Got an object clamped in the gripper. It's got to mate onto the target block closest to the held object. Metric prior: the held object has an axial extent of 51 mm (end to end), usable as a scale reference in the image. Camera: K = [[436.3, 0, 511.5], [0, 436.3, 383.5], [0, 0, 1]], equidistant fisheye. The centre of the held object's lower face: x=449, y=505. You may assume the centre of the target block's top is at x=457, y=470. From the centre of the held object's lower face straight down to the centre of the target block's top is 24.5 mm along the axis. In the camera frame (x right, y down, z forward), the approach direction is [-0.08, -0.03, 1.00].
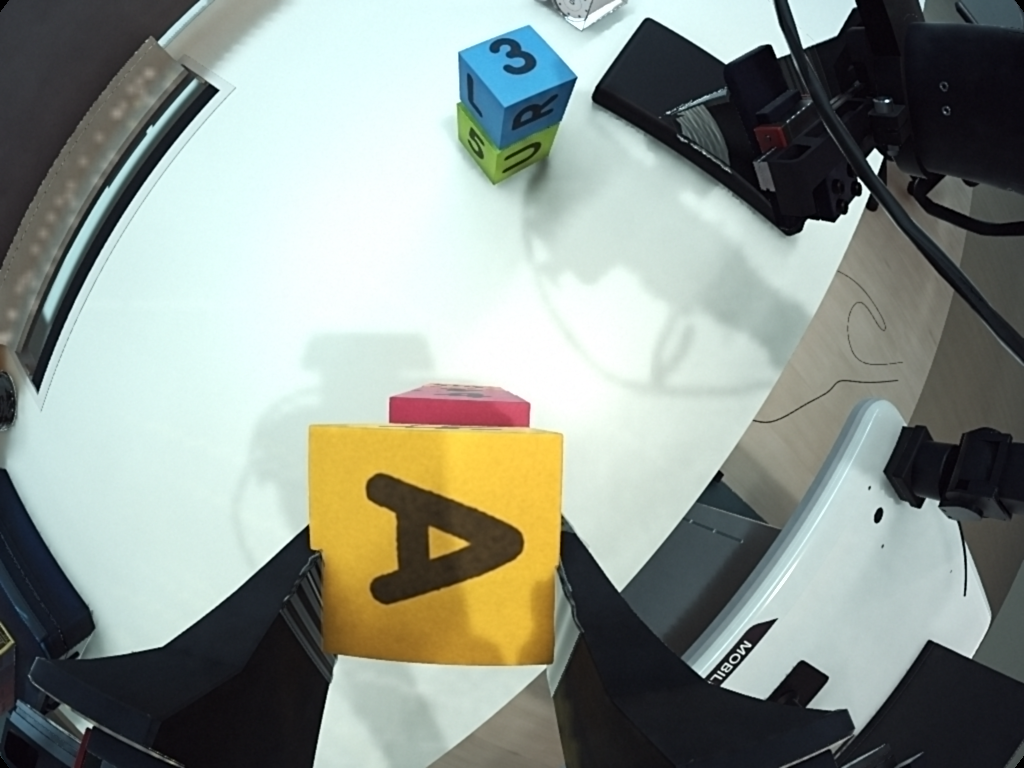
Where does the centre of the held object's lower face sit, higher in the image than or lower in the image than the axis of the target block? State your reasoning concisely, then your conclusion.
Leading end at x=449, y=505, target block at x=457, y=470
Gap along the axis ≈ 24.5 mm
Pushed straight on, it lands at x=453, y=485
Its miss has a component of 15.0 px toward the bottom of the picture
Scale that way ≈ 2.72 px/mm
Offset = 15.0 / 2.72 = 5.5 mm
So: Lower

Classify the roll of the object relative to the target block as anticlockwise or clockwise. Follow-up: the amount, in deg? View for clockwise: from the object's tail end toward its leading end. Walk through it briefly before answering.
Across its leading end, its midline runs from x=371, y=501 to x=530, y=507
Matched to the target block, that would run from x=371, y=500 to x=530, y=508
So it's rolled about 1° anticlockwise
So: 1° anticlockwise

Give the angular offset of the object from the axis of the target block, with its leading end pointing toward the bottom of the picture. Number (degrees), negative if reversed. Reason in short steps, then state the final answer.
Leading end at x=449, y=505
50 mm back along its center line: x=431, y=557
If it were straight, that would be at x=436, y=582
The difference has a component of 24.9 px toward the top of the picture
At about 4.57 px/mm, that's 24.9 / 4.57 = 5.4 mm
Its tail end leans asin(5.4 / 50) = 6° that way, so its leading end points toward the bottom of the picture
So: 6

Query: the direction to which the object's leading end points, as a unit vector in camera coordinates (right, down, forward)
[-0.07, 0.08, 0.99]

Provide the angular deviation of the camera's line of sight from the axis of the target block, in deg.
13

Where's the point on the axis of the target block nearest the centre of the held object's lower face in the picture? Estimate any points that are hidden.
x=454, y=488

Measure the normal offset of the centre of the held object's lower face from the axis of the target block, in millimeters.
5.7
